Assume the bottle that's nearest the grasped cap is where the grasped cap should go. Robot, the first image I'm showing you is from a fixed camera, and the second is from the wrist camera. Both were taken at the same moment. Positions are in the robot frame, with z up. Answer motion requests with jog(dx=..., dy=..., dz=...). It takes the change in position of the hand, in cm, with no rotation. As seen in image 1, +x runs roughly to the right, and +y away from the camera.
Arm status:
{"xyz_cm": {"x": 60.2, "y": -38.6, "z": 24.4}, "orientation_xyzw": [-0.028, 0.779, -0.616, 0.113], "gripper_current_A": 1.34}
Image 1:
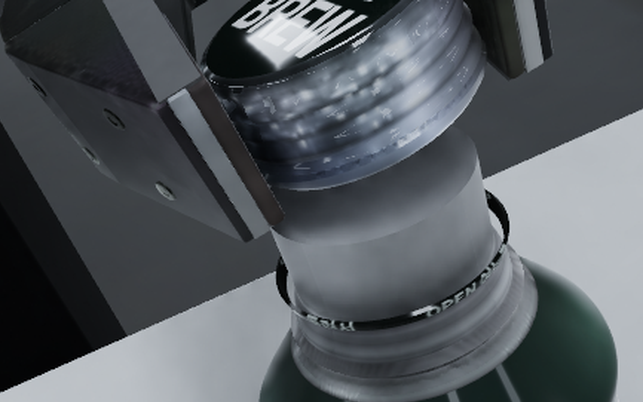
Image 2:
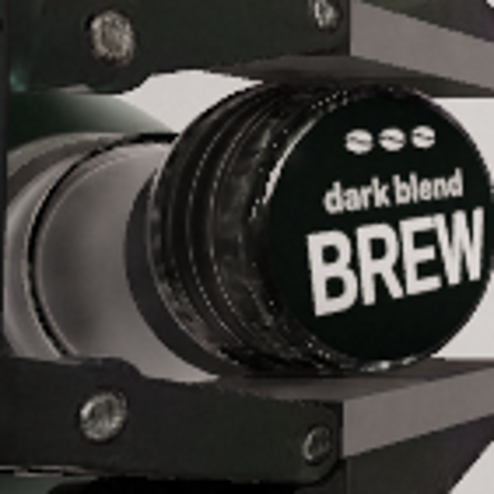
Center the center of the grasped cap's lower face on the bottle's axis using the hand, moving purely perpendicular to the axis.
jog(dx=-0.2, dy=-0.3, dz=0.0)
